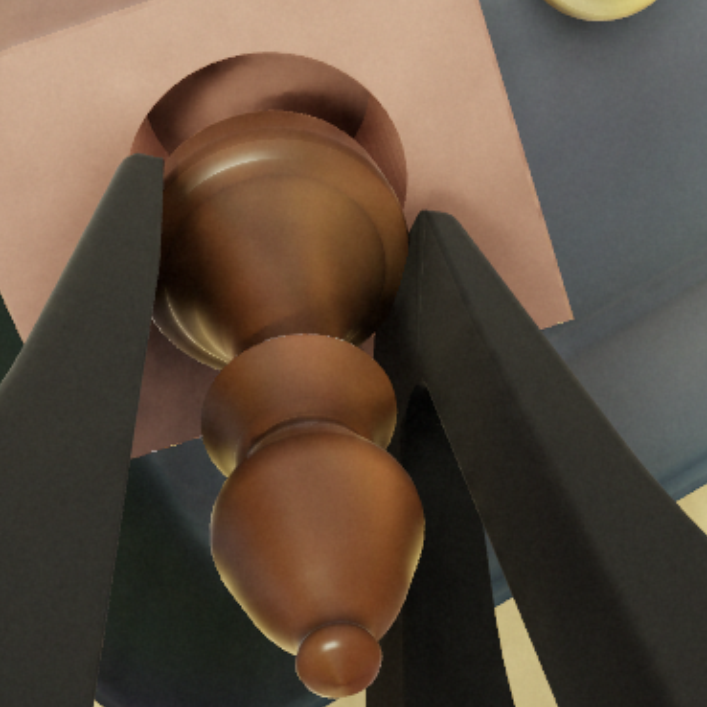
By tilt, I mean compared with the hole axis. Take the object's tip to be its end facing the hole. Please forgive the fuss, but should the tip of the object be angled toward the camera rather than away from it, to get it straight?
No
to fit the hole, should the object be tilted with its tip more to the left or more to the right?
right
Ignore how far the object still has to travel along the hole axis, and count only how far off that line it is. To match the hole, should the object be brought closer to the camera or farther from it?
Closer
